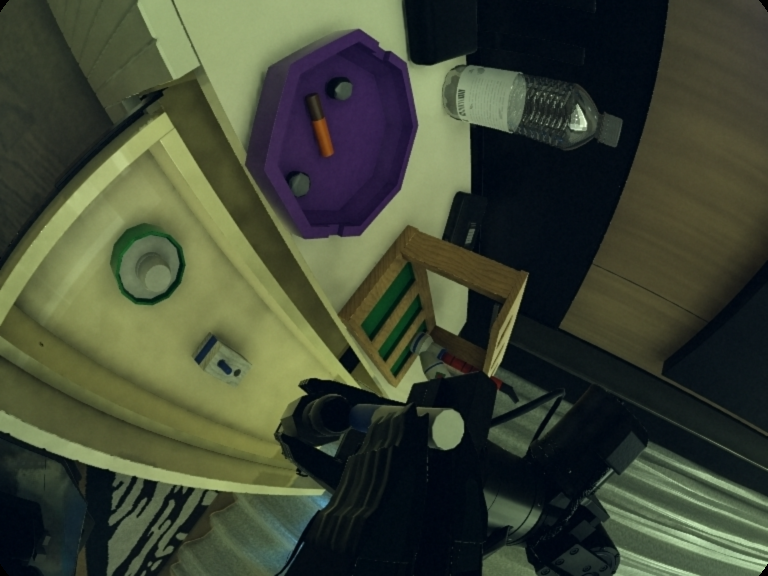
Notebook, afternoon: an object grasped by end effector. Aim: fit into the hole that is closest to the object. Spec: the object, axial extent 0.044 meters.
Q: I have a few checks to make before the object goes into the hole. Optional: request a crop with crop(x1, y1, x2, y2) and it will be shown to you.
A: crop(280, 370, 420, 510)
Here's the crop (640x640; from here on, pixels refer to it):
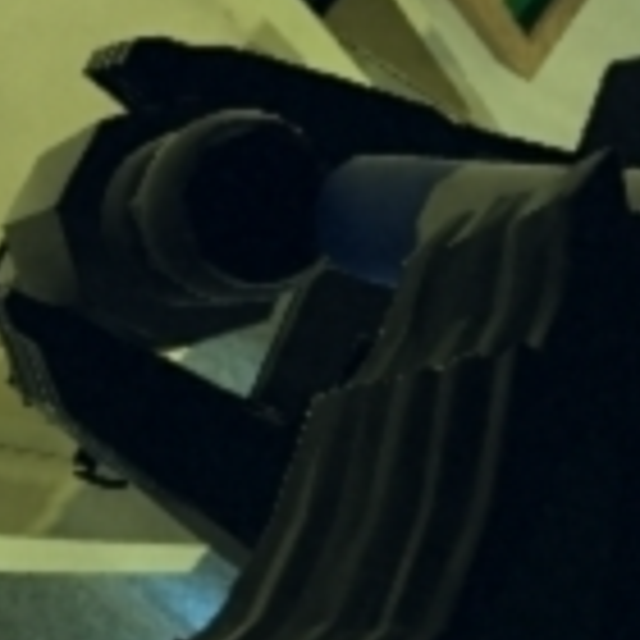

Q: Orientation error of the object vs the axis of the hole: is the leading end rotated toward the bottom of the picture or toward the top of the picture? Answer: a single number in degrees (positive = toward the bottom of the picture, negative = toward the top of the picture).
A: -9.4

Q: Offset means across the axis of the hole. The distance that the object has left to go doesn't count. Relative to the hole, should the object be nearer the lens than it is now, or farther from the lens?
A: Nearer

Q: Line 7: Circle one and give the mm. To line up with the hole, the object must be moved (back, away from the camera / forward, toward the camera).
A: Forward, toward the camera, 6.7 mm

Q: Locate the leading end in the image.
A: (366, 215)

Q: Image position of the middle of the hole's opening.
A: (258, 202)

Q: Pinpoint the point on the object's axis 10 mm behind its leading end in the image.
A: (431, 226)

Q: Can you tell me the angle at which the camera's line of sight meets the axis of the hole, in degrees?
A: 18.9°

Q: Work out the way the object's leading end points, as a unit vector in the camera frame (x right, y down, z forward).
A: [-0.48, 0.28, 0.83]

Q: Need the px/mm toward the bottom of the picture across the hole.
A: 14.1

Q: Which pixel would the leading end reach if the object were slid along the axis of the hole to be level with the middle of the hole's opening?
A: (354, 218)

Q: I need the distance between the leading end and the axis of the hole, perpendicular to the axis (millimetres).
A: 7.2 mm
